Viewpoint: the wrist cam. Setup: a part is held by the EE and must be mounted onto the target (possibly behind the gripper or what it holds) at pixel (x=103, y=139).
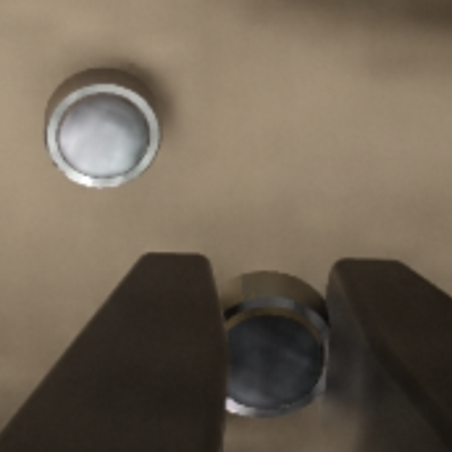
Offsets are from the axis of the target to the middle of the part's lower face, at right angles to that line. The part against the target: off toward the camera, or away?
away
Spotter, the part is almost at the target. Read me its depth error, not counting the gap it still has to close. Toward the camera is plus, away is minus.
-2.9 mm
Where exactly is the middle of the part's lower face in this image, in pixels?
x=262, y=332
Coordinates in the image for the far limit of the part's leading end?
x=268, y=394
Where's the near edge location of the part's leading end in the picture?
x=255, y=268
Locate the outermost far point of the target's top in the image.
x=110, y=192
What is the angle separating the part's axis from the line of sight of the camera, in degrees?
31°
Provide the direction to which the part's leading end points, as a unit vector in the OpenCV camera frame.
[-0.01, -0.33, 0.94]
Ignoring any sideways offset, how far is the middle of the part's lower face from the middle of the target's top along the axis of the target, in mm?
24.6 mm
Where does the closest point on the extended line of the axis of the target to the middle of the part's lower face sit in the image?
x=110, y=307
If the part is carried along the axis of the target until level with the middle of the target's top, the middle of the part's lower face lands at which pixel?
x=228, y=160
